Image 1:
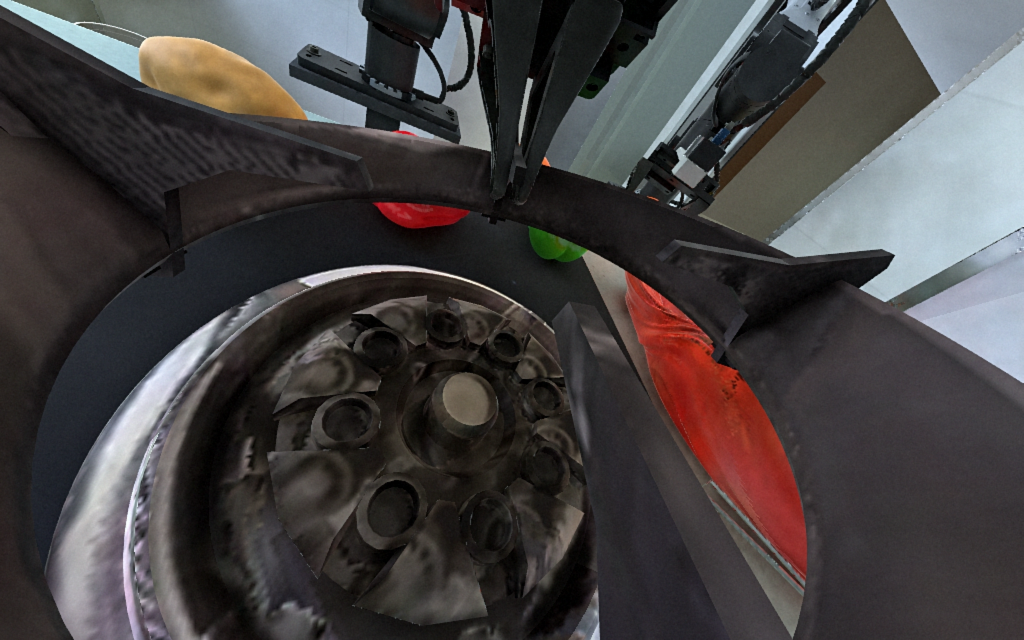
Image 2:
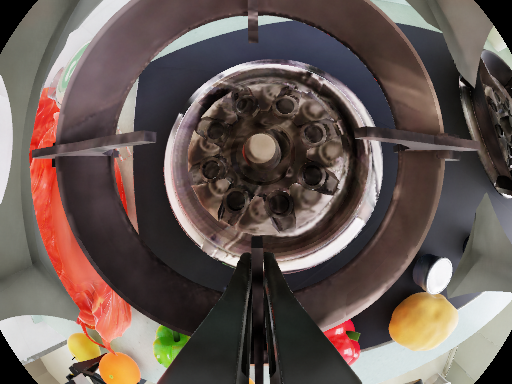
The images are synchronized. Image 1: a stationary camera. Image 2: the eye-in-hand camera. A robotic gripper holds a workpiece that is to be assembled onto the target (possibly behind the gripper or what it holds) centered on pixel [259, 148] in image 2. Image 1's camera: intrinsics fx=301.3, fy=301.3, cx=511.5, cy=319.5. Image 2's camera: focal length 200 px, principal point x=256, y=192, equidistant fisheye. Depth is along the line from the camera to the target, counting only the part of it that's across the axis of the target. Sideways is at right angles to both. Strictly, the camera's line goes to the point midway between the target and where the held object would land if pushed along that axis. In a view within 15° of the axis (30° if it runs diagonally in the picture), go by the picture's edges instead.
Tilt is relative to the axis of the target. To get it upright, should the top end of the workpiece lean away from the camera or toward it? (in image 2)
away
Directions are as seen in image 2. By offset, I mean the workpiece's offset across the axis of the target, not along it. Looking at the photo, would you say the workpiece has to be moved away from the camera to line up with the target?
Yes
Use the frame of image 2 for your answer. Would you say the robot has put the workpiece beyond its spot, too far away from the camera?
No
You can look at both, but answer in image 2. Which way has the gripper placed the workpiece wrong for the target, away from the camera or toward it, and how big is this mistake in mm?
Toward the camera, 9.4 mm.
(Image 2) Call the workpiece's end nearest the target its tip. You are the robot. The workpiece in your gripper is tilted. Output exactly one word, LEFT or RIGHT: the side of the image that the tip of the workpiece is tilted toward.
LEFT
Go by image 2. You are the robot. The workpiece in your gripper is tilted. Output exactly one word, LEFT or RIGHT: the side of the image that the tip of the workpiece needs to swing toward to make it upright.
RIGHT
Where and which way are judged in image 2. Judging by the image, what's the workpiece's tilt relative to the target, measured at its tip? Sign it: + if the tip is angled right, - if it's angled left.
-4°
